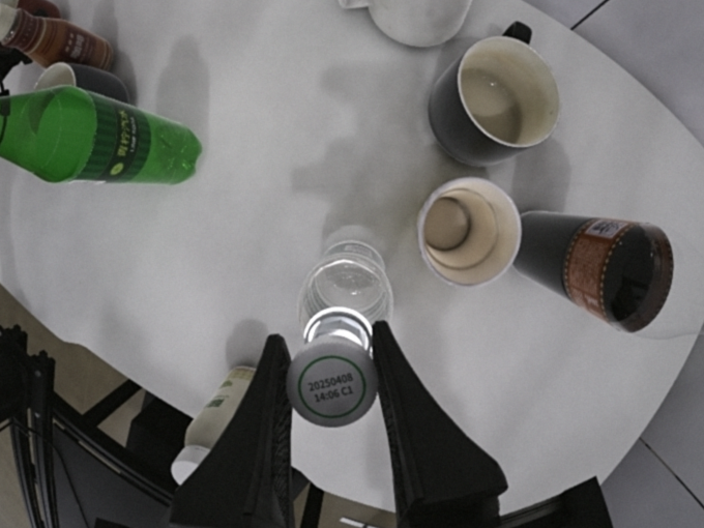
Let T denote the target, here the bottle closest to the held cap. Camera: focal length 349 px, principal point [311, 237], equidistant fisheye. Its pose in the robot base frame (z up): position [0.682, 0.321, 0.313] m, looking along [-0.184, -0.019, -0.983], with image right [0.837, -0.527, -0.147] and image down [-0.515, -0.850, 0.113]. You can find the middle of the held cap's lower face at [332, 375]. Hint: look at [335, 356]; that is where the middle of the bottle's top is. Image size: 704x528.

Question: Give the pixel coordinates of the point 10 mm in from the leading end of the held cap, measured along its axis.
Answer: [332, 383]

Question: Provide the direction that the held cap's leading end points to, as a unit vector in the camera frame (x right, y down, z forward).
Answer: [0.08, 0.11, 0.99]

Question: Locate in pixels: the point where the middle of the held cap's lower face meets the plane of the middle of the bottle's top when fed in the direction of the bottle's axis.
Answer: [337, 349]

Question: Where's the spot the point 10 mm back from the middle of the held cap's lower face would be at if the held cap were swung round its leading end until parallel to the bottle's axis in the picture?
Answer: [329, 389]

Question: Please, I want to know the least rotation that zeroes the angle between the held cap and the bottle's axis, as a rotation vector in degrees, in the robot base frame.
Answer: [9, -10, 0]

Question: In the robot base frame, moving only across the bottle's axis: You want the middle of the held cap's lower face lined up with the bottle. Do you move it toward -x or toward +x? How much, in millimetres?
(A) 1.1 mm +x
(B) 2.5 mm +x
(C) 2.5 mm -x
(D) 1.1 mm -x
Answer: C

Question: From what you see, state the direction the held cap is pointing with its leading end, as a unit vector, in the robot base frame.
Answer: [-0.17, -0.15, -0.97]

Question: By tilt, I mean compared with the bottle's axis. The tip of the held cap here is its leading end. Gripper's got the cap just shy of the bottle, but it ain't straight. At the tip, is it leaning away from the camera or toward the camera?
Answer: Away

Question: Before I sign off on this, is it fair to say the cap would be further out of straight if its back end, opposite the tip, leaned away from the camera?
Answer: No

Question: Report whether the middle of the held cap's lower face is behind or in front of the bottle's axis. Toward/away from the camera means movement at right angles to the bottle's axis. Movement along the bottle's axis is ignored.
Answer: in front

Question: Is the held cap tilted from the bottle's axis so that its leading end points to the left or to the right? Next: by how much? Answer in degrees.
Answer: left, 2 degrees

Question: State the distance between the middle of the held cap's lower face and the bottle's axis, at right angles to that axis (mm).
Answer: 3.4 mm

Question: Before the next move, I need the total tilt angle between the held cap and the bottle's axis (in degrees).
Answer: 13 degrees
